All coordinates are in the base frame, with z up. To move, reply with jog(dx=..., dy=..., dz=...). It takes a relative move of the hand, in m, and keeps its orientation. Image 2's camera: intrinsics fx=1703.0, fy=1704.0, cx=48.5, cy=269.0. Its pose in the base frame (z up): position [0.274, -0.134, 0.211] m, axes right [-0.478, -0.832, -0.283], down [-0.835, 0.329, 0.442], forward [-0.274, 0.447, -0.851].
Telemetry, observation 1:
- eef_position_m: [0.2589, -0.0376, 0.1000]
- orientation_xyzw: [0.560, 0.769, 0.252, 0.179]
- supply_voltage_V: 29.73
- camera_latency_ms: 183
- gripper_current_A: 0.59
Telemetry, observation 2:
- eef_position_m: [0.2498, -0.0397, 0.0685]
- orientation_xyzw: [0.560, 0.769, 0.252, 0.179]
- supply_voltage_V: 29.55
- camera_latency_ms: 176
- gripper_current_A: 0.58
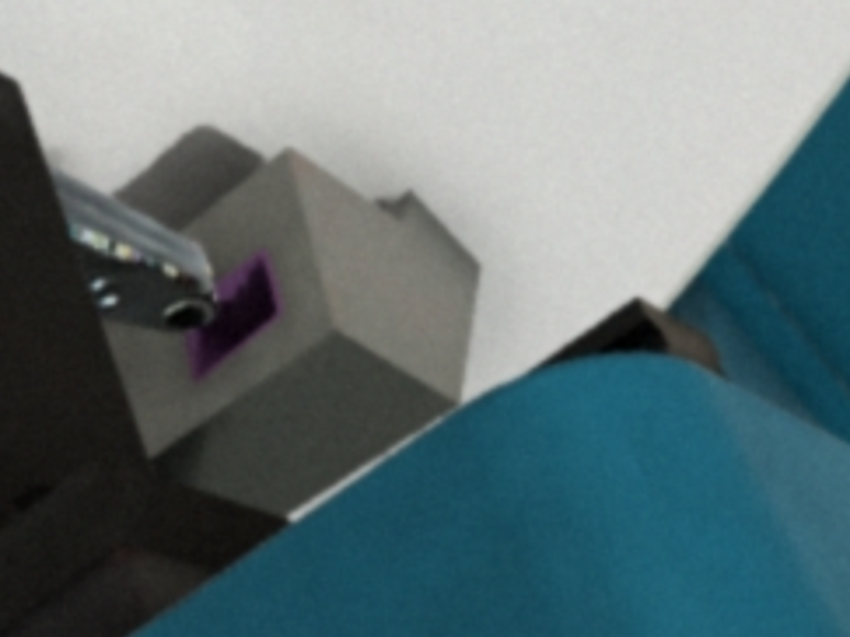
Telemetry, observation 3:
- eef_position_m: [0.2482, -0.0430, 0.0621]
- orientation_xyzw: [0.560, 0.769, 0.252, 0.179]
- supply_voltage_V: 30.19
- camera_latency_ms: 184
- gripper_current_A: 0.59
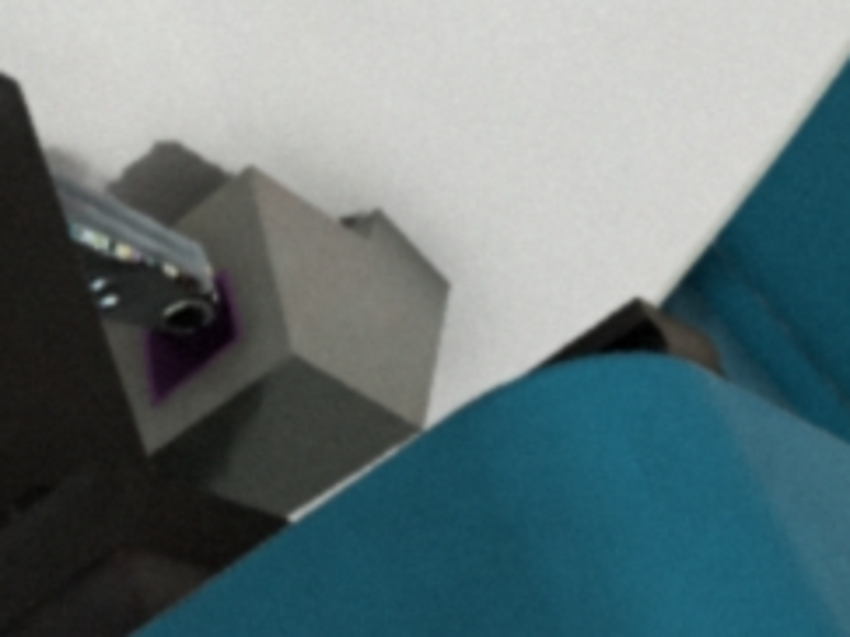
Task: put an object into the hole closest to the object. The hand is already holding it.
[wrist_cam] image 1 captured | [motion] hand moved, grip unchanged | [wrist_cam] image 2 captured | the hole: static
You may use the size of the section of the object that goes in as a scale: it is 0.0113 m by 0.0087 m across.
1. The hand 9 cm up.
jog(dx=0.0000, dy=0.0000, dz=0.0900)
